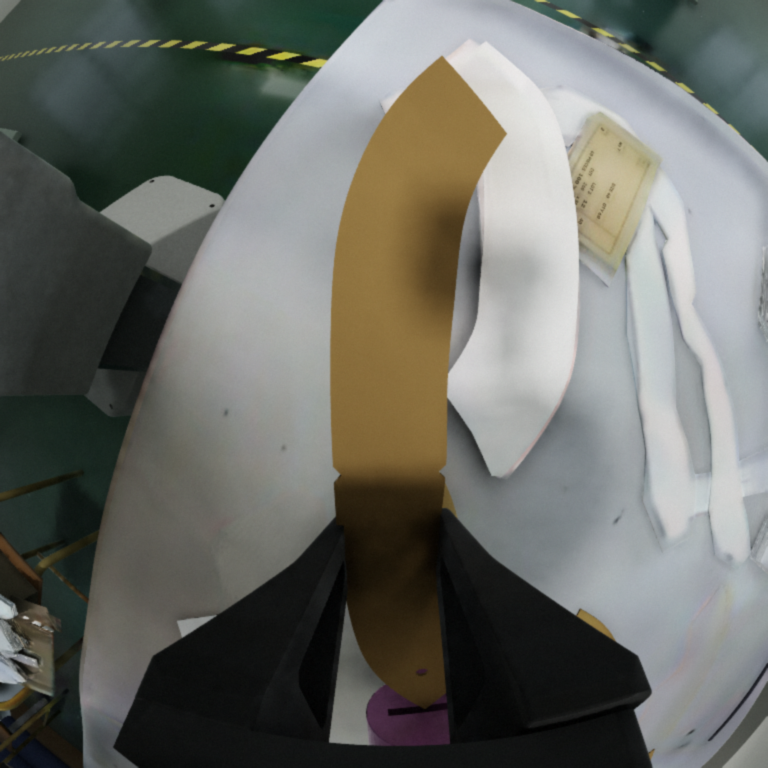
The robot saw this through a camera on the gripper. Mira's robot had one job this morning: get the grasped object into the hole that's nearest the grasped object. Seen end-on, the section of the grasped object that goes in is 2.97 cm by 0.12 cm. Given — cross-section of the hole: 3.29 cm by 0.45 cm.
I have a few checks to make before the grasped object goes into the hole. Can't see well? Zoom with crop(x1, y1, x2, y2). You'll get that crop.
crop(320, 558, 530, 768)
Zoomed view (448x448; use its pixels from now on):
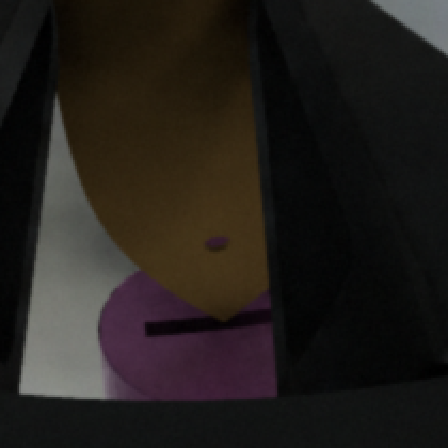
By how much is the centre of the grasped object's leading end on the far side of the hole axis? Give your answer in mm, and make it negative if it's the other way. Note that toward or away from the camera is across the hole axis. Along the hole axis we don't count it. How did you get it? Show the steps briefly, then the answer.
Leading end at (223, 320), hole at (225, 321)
Gap along the axis ≈ 3.5 mm
Pushed straight in, it lands at (222, 330)
Its miss has a component of 9.1 px nearer to the camera
Scale that way ≈ 3.25 px/mm
Offset = 9.1 / 3.25 = 2.8 mm
Answer: -2.8
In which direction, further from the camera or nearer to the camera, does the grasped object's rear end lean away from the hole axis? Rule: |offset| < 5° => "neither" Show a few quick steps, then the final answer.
If it were straight, the grasped object would be seen about 42° from end-on
It's seen about 31° from end-on
Its rear end leans 42 - 31 = 11° nearer to the camera, so its leading end points further from the camera
Answer: Nearer
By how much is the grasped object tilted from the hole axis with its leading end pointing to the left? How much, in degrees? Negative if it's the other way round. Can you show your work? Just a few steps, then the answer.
Leading end at (223, 320)
50 mm back along its center line: (241, 172)
If it were straight, that would be at (229, 136)
The difference has a component of 12.9 px to the right
At about 5.94 px/mm, that's 12.9 / 5.94 = 2.2 mm
Its rear end leans asin(2.2 / 50) = 3° that way, so its leading end points to the left
Answer: 3
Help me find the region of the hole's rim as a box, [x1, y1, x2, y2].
[144, 303, 306, 336]
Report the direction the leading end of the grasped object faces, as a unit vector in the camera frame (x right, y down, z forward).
[0.00, 0.98, 0.18]
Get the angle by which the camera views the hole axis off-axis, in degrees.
42°
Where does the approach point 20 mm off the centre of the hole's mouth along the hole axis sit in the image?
(228, 258)
